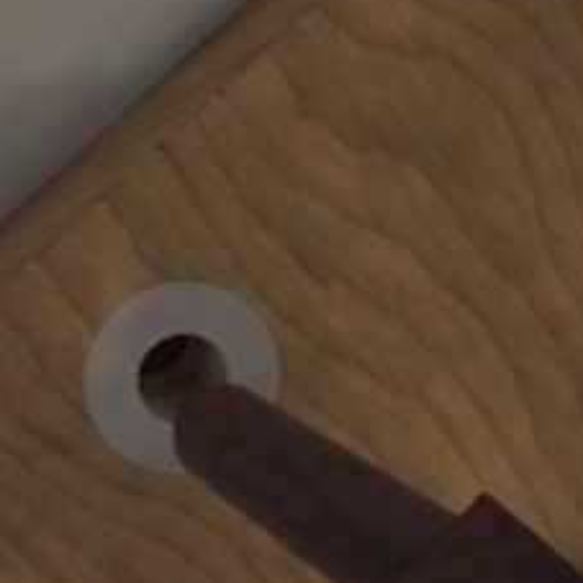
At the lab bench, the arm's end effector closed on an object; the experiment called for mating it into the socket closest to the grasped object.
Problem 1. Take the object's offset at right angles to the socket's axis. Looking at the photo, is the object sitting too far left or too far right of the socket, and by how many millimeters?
Too far left, 3 mm
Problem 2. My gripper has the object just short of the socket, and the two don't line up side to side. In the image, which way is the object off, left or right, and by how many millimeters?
Left, 3 mm
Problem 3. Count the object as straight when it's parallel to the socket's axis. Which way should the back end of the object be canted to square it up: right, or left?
It should be canted left.
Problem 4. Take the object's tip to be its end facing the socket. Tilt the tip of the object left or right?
Right
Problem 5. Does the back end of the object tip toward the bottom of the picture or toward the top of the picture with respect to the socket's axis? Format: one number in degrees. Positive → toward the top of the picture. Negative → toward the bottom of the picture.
+2
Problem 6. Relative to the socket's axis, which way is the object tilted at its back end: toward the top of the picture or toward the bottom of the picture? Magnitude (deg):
Up, 2°
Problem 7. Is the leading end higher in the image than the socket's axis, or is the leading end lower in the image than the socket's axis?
Higher
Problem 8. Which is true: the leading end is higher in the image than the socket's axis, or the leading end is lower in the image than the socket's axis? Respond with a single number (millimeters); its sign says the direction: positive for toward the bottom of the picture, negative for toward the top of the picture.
-2
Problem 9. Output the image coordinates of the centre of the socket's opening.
[183, 379]
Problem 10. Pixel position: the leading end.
[210, 425]
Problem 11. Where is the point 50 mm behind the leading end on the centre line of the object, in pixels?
[399, 554]
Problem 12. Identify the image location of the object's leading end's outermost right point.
[252, 420]
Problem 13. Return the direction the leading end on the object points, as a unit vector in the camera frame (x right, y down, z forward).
[-0.43, -0.27, 0.86]
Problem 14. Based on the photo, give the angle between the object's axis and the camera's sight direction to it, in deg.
23°
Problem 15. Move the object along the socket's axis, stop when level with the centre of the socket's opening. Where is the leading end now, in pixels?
[159, 363]
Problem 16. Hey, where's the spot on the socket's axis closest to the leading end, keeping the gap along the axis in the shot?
[237, 443]
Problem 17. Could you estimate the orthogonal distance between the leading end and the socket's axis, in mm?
4 mm
